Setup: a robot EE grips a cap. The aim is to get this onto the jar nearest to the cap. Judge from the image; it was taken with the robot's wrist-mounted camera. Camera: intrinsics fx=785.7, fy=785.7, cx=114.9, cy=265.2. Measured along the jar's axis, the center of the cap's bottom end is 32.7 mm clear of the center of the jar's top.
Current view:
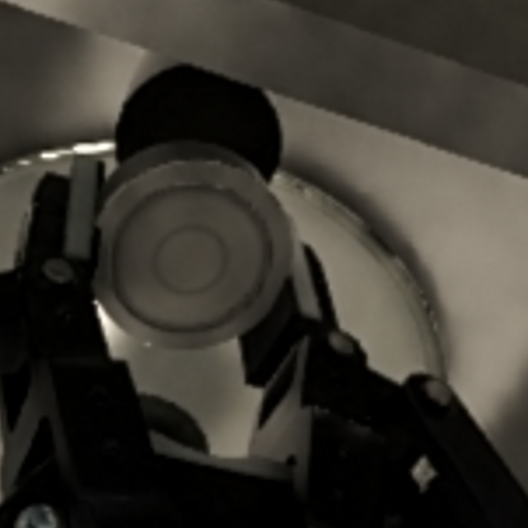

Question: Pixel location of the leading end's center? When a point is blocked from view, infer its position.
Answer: x=181, y=235
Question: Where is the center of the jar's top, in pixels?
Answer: x=197, y=146
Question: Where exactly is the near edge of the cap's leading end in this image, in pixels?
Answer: x=186, y=140
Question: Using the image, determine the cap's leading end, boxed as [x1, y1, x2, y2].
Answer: [85, 141, 277, 319]
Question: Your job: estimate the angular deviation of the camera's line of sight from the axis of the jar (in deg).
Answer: 20
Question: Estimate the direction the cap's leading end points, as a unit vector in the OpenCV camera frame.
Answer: [-0.06, -0.43, 0.90]
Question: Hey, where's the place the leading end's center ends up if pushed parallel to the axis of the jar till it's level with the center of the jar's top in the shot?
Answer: x=186, y=175
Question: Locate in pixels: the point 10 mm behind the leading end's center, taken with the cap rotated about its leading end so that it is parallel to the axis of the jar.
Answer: x=179, y=257
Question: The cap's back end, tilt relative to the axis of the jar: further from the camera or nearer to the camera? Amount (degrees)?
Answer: 4° nearer
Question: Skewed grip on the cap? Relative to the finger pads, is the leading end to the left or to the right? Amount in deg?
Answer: 1° right
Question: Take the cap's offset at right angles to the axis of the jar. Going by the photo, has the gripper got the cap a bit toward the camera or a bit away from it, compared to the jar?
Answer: A bit away from the camera, 7.7 mm.
